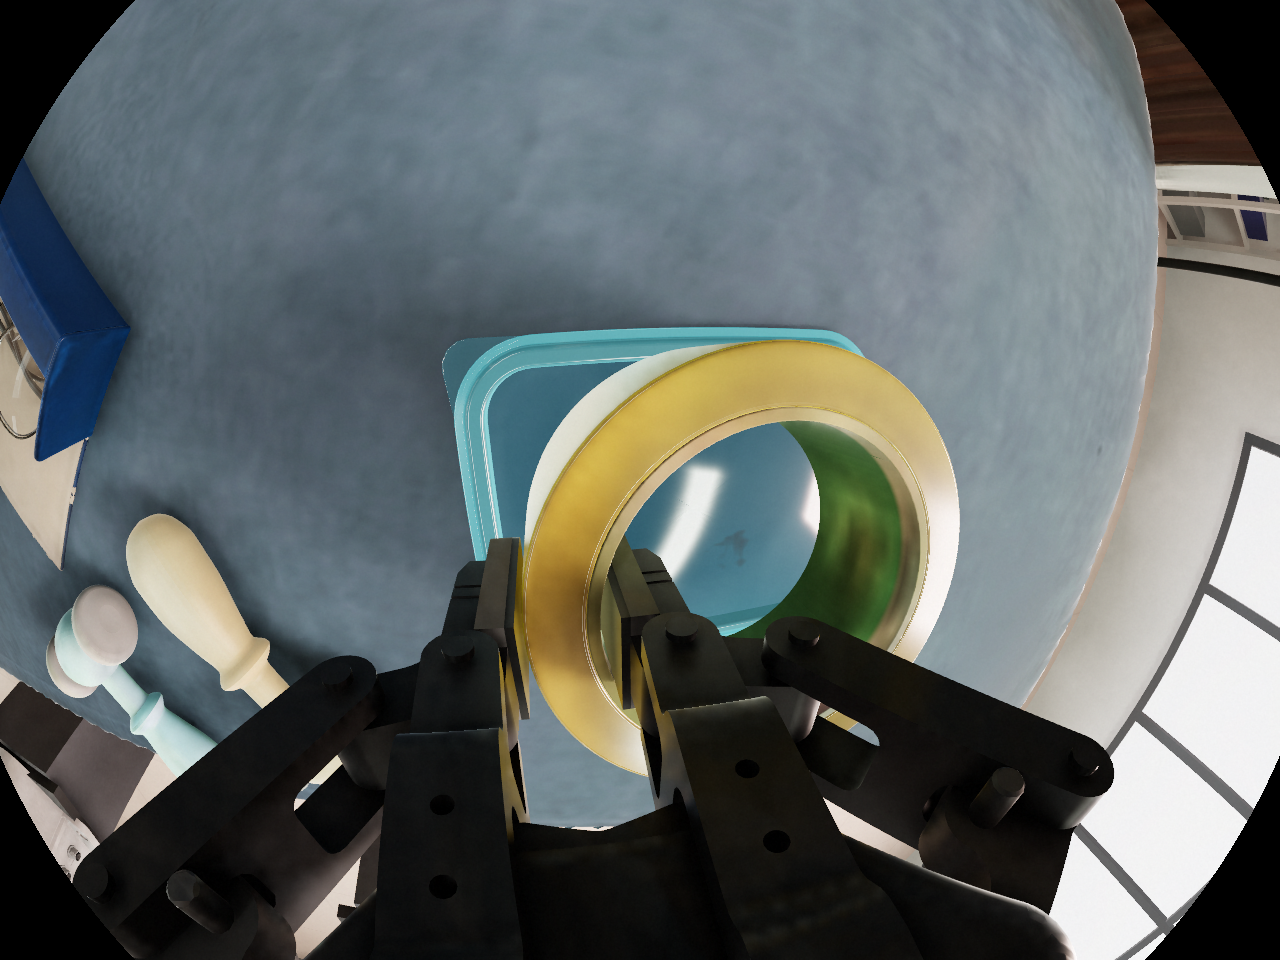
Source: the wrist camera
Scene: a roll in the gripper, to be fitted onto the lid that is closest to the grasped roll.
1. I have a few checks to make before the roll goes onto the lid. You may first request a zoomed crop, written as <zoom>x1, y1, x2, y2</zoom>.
<zoom>300, 170, 1090, 960</zoom>
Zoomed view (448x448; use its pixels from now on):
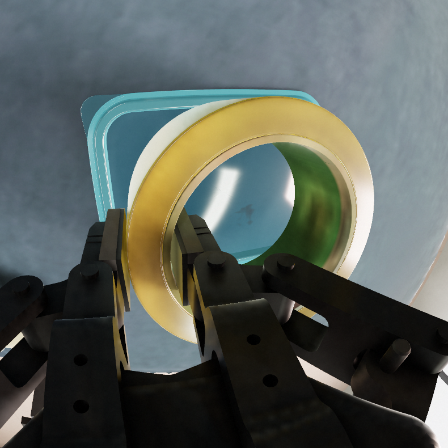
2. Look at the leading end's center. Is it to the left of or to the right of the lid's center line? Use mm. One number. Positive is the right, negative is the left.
-1.3
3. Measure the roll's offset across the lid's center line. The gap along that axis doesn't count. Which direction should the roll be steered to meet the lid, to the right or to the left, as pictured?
It should be steered to the right.
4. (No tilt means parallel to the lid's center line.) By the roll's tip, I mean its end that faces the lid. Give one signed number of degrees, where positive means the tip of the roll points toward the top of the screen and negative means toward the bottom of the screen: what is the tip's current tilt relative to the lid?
-5.3
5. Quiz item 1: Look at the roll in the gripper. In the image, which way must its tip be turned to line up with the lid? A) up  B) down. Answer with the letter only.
A
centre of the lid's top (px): (223, 193)
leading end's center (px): (231, 205)
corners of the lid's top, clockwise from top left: (88, 104), (326, 96), (308, 249), (117, 283)
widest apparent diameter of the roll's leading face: 198 px
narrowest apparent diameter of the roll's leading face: 178 px
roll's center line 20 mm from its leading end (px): (246, 219)
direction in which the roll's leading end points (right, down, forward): [-0.20, -0.23, 0.95]
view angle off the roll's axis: 28.0°
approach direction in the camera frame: [-0.22, -0.32, 0.92]
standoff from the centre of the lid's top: 17.1 mm
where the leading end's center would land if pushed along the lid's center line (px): (221, 192)
